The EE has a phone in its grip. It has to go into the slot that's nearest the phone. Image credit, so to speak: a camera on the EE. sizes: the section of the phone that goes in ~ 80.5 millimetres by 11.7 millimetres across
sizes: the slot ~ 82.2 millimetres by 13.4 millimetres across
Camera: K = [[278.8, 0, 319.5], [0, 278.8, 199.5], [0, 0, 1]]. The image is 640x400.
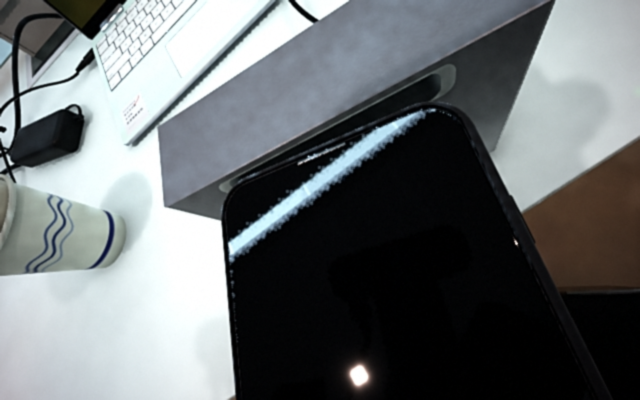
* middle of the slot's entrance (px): (326, 141)
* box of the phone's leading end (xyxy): [230, 93, 430, 189]
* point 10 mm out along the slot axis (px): (334, 165)
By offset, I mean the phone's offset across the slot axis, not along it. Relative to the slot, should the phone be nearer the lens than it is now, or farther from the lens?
Farther
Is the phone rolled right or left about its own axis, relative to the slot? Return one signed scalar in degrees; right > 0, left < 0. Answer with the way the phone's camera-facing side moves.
0
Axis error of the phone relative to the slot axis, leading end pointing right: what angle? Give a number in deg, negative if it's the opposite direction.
4
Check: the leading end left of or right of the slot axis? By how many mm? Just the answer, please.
1.7 mm left
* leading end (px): (323, 149)
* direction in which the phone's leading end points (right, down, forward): [-0.21, -0.91, 0.37]
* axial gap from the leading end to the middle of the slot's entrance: 7.8 mm
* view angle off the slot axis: 58°
